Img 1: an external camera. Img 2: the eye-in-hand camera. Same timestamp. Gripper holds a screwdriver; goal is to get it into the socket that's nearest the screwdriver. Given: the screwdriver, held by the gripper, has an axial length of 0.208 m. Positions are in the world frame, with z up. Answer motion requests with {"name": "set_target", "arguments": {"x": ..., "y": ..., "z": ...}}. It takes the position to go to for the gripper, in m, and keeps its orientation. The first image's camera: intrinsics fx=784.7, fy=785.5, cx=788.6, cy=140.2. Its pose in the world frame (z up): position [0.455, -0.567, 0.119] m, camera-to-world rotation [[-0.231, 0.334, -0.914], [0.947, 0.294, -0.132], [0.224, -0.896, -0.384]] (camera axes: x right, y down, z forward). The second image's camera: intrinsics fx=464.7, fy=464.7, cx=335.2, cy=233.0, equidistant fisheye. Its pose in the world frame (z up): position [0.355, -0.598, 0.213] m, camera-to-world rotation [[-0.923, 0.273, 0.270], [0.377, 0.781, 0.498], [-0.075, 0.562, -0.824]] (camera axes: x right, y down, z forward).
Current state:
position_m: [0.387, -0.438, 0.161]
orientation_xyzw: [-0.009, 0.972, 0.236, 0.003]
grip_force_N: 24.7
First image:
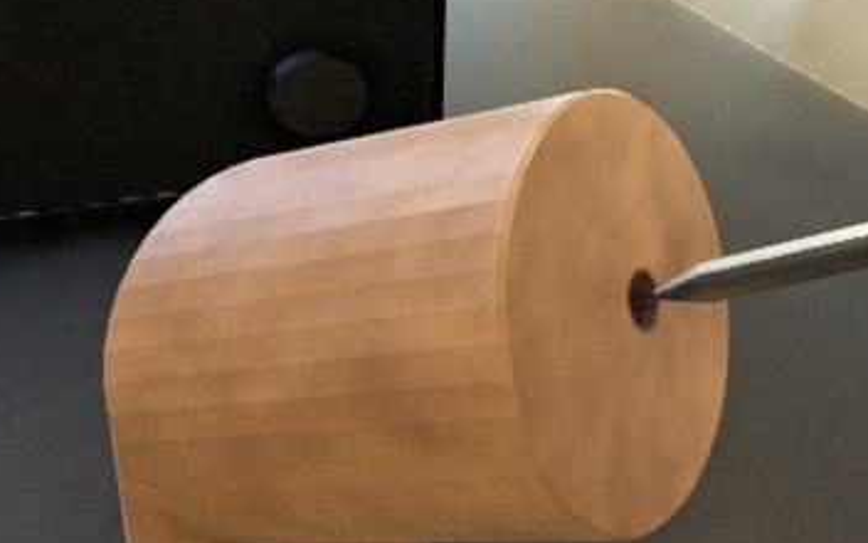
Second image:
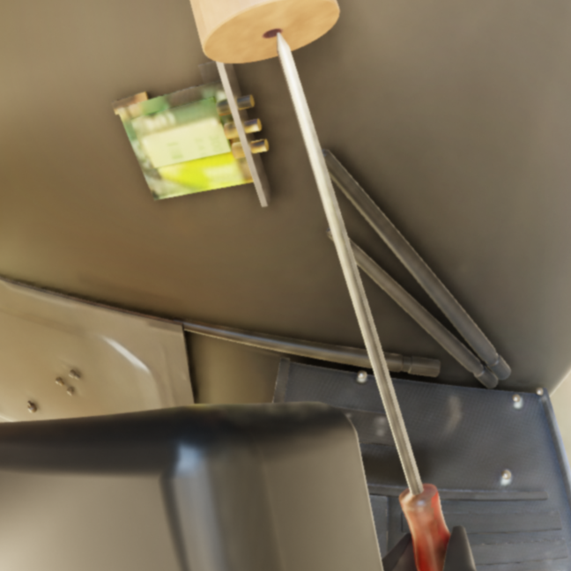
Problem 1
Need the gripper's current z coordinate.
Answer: 0.161 m
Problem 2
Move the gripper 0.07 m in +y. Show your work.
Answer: Now at [0.387, -0.438, 0.161]
Move by [0.000, 0.070, 0.000]
x: 0.387 + 0.000 = 0.387
y: -0.438 + 0.070 = -0.368
z: 0.161 + 0.000 = 0.161
So: {"name": "set_target", "arguments": {"x": 0.387, "y": -0.368, "z": 0.161}}
